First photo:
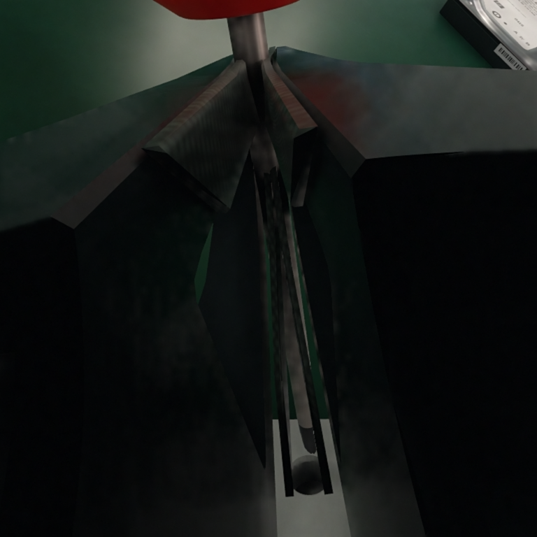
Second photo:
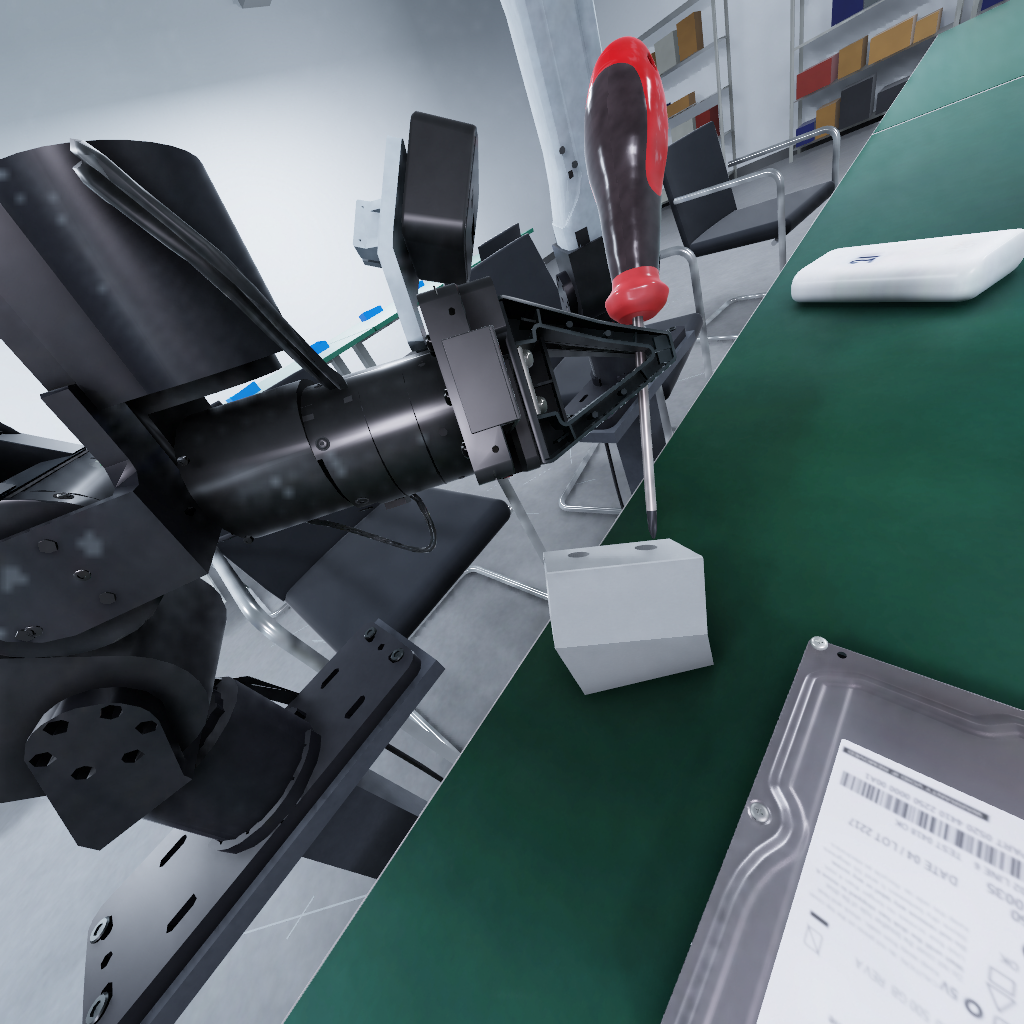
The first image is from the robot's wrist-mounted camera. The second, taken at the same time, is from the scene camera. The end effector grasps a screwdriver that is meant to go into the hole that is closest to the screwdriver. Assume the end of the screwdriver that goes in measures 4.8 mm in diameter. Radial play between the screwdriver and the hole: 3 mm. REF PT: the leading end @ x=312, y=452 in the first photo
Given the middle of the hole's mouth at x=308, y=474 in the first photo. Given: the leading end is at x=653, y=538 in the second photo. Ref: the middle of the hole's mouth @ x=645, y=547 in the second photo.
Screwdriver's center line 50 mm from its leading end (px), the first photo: x=290, y=306
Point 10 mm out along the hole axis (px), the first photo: x=305, y=452
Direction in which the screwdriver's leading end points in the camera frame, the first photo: [0.14, 0.79, 0.60]
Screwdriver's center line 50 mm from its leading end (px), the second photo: x=647, y=434
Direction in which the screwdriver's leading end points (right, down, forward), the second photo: [0.10, 0.99, 0.12]
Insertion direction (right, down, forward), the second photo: [0.12, 0.98, 0.13]
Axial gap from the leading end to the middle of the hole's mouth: 4 mm
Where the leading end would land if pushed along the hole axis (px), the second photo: x=654, y=547
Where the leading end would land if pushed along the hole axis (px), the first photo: x=313, y=461
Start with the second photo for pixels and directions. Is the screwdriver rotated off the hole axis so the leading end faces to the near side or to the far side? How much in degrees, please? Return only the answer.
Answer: Near side, 1°
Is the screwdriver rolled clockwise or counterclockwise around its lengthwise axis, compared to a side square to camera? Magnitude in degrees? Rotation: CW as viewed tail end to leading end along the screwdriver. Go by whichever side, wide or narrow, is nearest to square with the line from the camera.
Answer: Unclear from this view: probably between 9° counterclockwise and 54° counterclockwise. A closer look or another angle would help.
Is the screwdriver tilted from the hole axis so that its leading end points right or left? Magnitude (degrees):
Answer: Left, 1°
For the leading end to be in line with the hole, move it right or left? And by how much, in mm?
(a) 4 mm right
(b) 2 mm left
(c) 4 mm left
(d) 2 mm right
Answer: c
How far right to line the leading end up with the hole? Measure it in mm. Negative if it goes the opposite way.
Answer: -4
